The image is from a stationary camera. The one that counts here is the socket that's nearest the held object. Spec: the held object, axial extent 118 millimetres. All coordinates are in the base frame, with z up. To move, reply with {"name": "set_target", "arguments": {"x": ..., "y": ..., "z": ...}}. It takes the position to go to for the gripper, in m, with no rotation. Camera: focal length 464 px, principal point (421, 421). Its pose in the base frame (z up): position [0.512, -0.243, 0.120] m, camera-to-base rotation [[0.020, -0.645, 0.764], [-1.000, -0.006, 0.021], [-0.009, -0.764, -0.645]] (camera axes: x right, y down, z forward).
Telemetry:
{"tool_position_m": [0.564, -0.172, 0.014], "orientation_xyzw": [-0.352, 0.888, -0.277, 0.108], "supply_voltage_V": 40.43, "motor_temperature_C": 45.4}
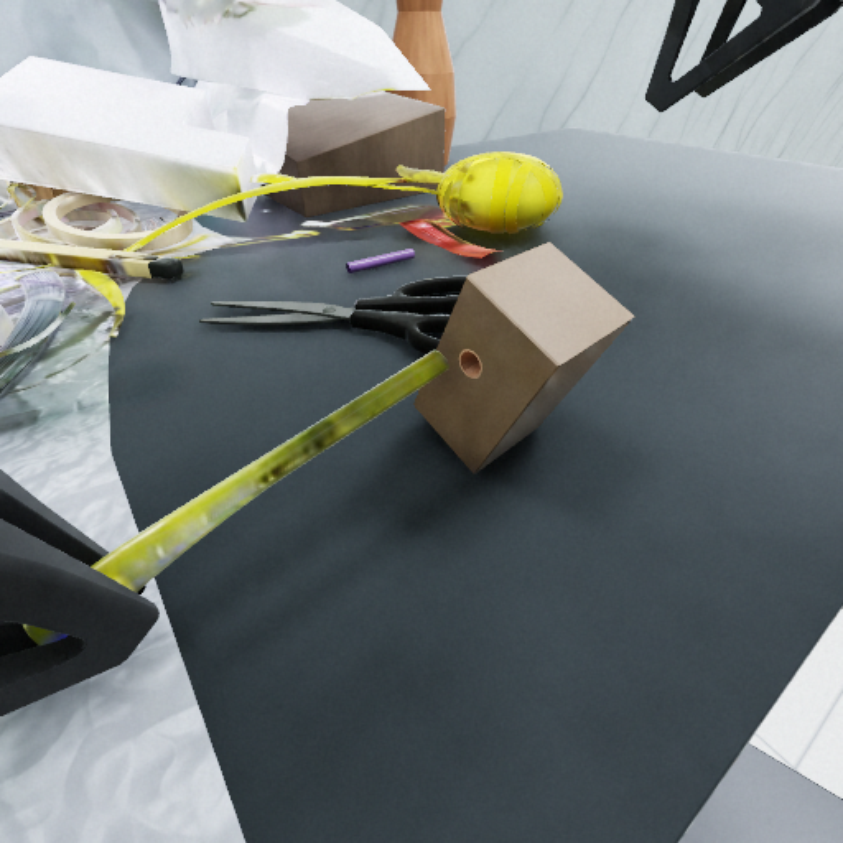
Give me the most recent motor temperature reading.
45.4 C
